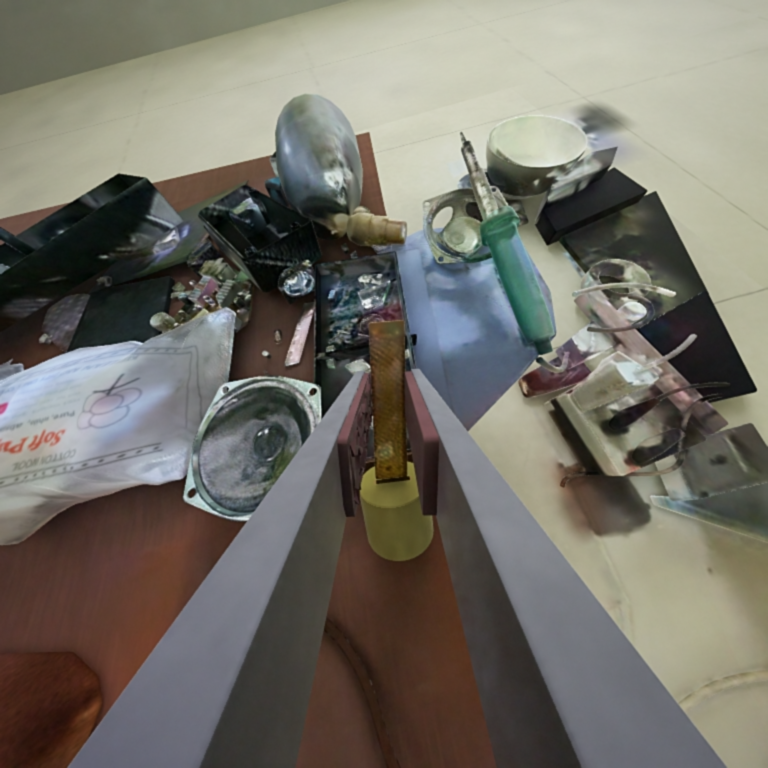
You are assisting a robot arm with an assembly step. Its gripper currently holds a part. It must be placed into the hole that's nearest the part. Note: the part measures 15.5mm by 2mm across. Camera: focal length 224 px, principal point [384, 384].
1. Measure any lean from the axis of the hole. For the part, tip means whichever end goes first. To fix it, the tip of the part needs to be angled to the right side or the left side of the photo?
It needs to be angled to the right side.
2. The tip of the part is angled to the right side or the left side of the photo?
It is angled to the left side.
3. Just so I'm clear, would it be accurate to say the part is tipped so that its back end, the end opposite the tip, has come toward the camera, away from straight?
Yes
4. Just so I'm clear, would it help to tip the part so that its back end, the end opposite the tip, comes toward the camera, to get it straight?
No
